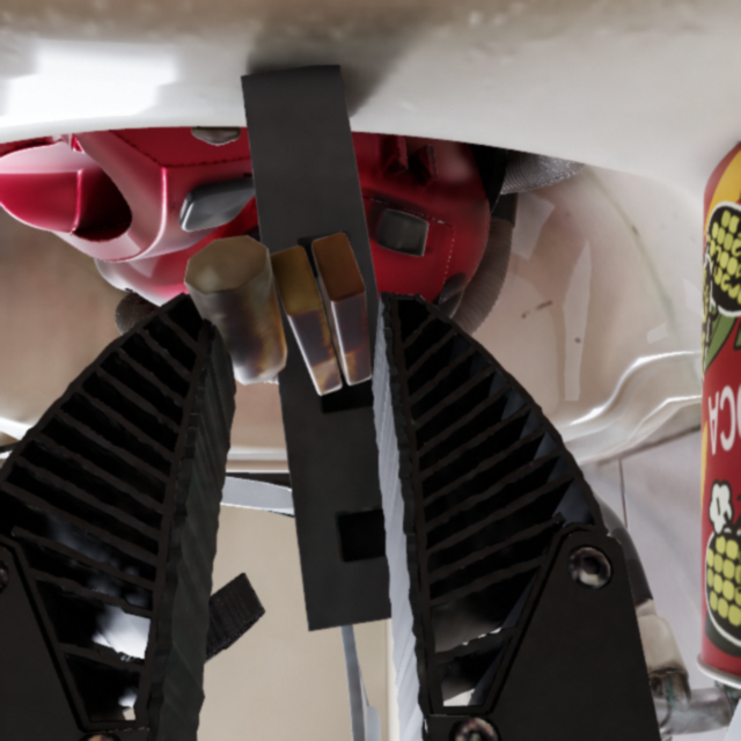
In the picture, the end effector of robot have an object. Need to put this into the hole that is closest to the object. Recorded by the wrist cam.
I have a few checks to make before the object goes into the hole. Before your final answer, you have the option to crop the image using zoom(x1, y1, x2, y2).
zoom(250, 260, 420, 430)
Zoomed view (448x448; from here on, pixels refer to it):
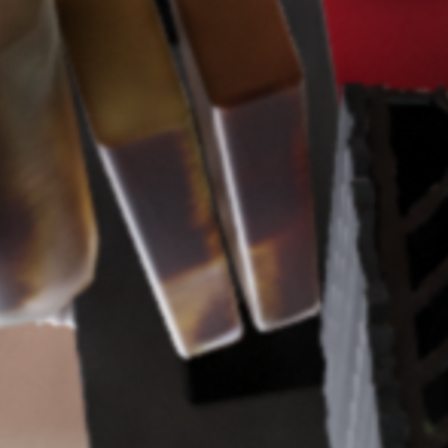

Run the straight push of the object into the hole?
Not yet. Turn the object 10 deg clockwise, as seen from its rear end. Then push it straight in.

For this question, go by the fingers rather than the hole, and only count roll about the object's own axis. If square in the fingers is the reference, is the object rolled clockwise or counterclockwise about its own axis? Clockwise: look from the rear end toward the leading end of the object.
Counterclockwise
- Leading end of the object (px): (233, 281)
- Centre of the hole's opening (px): (250, 333)
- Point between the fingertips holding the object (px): (139, 222)
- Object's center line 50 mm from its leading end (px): (182, 51)
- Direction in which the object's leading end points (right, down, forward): [0.01, 0.25, 0.97]

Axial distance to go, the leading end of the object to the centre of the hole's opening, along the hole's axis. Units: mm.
Unclear when looking along the axis: probably 5 to 23 mm. A side view would settle it.
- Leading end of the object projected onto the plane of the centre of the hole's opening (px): (247, 335)
